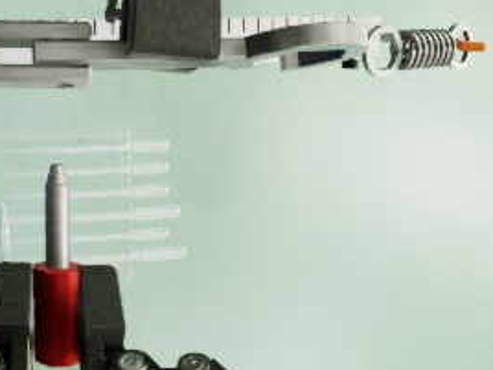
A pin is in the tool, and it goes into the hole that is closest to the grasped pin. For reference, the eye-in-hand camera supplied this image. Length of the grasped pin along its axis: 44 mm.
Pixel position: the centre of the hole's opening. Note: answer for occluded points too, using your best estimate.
(58, 85)
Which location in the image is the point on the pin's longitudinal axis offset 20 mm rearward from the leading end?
(57, 258)
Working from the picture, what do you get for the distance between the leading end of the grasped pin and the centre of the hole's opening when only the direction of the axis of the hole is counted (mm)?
16.9 mm
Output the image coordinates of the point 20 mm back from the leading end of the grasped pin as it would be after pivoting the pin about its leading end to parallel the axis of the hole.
(58, 258)
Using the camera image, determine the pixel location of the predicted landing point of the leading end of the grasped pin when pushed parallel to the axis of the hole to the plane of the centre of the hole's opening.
(57, 82)
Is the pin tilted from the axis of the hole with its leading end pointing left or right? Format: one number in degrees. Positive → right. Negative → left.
0.5
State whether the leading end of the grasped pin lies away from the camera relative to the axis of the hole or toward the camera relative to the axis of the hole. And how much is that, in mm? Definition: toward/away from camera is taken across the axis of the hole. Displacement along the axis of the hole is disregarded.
Unclear from this view: probably between 7.0 mm toward and 5.0 mm away. I'd look again from closer, or from another side.
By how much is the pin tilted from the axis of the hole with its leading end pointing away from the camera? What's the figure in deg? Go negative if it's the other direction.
-1.1
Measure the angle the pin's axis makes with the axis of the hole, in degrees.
1.2°
